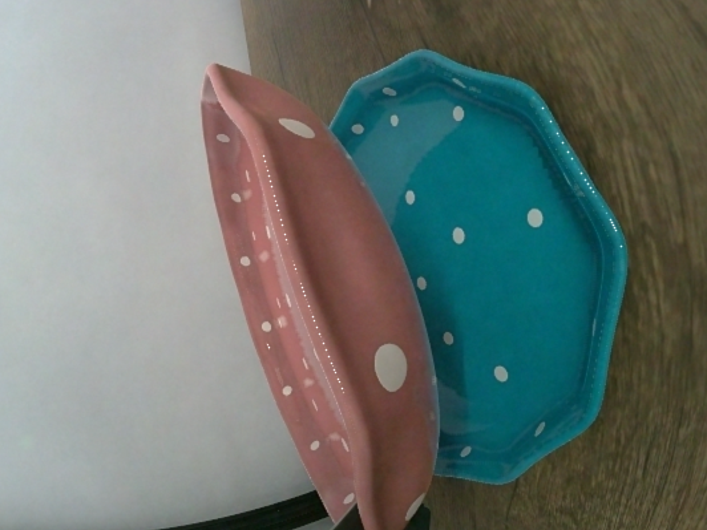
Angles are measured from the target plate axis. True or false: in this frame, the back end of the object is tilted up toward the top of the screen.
False
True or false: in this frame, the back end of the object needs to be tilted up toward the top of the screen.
True
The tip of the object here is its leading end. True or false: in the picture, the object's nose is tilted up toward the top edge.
True
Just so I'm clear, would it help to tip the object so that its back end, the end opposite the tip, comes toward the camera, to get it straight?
Yes
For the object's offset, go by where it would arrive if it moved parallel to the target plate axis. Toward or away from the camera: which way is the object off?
Away from the camera
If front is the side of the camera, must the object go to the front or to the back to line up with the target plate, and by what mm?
To the front, 9.9 mm.
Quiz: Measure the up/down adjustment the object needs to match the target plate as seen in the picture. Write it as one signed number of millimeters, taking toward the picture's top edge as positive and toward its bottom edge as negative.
+1.1 mm
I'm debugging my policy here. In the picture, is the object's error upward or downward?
Downward
